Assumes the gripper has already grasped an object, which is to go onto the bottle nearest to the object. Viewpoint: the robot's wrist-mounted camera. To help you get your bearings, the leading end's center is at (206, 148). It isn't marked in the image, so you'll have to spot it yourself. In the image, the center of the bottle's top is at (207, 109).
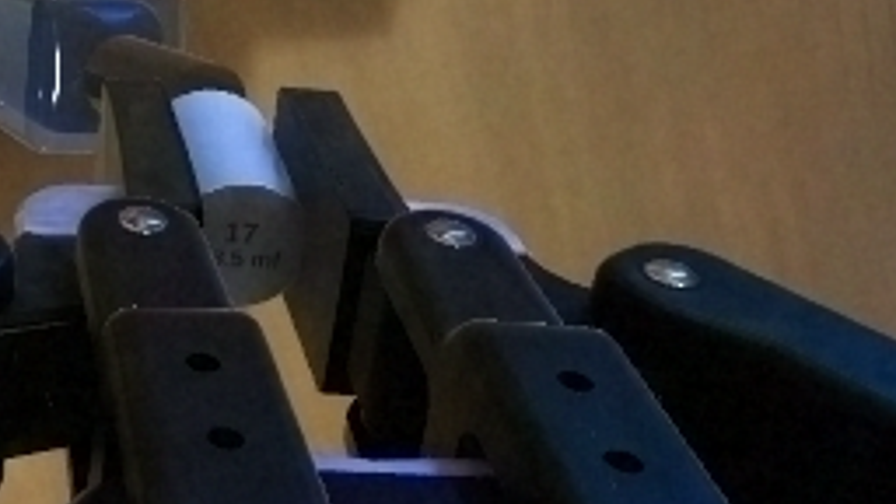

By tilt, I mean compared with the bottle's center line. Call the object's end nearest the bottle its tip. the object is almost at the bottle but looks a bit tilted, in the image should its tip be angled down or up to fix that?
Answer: its tip should be angled down.
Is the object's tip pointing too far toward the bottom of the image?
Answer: No
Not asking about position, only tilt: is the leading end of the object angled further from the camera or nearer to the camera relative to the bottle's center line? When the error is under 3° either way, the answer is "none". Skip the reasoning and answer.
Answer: further
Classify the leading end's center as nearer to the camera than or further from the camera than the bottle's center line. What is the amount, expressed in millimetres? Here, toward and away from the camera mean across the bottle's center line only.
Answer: 2.7 mm nearer
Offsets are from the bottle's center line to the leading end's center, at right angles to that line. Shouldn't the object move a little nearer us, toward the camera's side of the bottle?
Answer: No
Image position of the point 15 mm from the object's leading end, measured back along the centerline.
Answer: (223, 199)
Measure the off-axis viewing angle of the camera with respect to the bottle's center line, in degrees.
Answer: 35
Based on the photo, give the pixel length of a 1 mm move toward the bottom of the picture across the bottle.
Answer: 7.2
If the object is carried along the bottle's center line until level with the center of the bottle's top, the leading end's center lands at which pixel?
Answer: (178, 136)
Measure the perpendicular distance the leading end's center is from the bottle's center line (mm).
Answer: 5.8
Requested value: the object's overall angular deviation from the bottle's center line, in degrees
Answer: 26
